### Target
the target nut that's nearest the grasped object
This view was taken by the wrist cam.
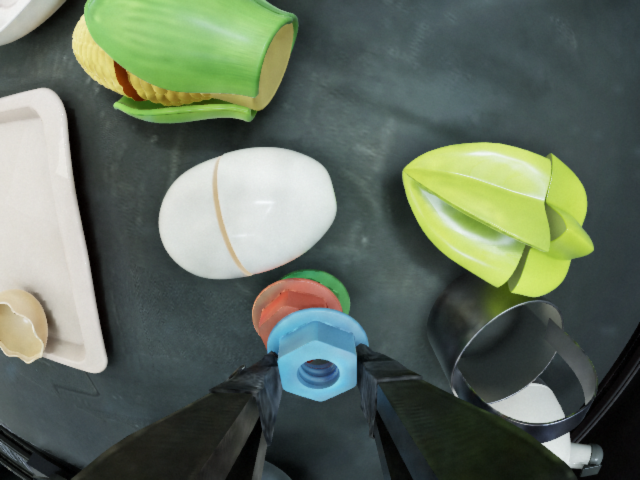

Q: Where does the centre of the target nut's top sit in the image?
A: (296, 338)
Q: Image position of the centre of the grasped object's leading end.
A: (317, 348)
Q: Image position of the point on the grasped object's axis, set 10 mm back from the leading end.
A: (318, 367)
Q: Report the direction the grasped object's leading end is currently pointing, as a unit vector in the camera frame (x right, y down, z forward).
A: [-0.02, -0.33, 0.94]
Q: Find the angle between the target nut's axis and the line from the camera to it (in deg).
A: 38.4
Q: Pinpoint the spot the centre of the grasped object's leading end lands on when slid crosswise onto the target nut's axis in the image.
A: (296, 342)
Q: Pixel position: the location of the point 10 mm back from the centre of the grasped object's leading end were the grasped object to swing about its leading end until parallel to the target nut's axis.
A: (318, 368)
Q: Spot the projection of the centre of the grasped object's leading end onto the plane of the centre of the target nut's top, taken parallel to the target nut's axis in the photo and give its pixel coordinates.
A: (317, 343)
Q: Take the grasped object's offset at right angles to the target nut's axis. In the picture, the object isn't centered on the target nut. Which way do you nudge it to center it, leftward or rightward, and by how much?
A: Leftward, 7.4 mm
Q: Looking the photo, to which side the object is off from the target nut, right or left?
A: Right
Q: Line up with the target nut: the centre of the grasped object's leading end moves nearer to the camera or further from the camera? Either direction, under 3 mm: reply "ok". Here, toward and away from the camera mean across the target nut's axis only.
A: ok
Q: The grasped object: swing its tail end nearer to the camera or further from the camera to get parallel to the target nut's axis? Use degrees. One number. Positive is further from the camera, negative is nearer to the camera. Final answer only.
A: 0.8
